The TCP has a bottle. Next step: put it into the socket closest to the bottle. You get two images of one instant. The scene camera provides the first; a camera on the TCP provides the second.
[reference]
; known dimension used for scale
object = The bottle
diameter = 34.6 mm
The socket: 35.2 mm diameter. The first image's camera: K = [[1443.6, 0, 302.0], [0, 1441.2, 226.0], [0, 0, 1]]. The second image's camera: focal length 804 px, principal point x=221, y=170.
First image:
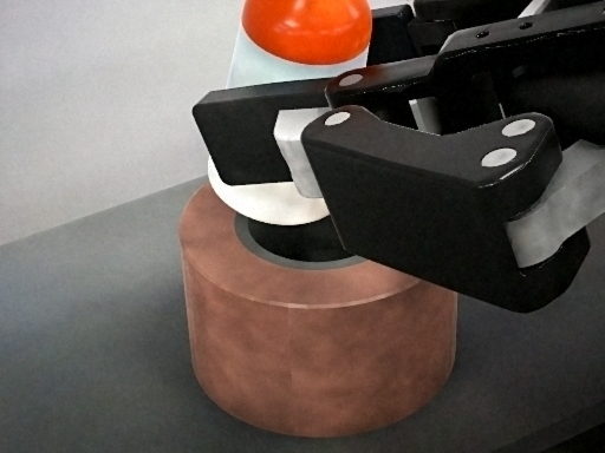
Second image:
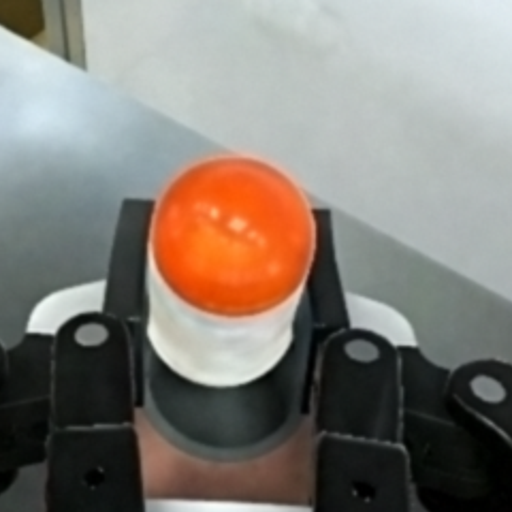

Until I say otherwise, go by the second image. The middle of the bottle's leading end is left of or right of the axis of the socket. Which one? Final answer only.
Left
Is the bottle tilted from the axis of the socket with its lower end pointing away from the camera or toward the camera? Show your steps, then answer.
If it were straight, the bottle would be seen about 30° from end-on
It's seen about 17° from end-on
Its tail end leans 30 - 17 = 13° toward the camera, so its lower end points away from the camera
Answer: Away
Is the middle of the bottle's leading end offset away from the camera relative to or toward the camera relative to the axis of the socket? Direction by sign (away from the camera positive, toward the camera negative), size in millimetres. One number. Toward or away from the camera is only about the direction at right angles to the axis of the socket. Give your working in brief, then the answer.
The second image: lower end at x=220, y=312, socket at x=224, y=372
The first image: lower end at x=277, y=181, socket at x=318, y=219
Let g be the gap along the axis, d the offset away from the second image's camera, and s the offset to the right in the second image
s ≈ -3.4 mm
In the second image it looks 12.9 mm out along the axis: 0.44 g + 0.9 d + 0.02 s = 12.9
In the first image it looks 9.7 mm out along the axis: 0.82 g + 0.34 d + 0.46 s = 9.7
Solving: g = 9.7 mm, d = 9.6 mm
Answer: 9.6
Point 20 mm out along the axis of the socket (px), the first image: x=316, y=150
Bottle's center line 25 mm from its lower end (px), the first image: x=292, y=100
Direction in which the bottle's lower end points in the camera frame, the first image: [-0.15, 0.73, 0.67]
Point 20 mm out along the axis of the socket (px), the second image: x=232, y=331
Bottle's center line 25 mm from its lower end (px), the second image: x=226, y=276
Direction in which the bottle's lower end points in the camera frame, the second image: [-0.05, 0.45, 0.89]
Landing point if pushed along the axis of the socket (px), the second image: x=216, y=332
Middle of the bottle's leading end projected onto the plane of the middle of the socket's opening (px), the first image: x=278, y=213
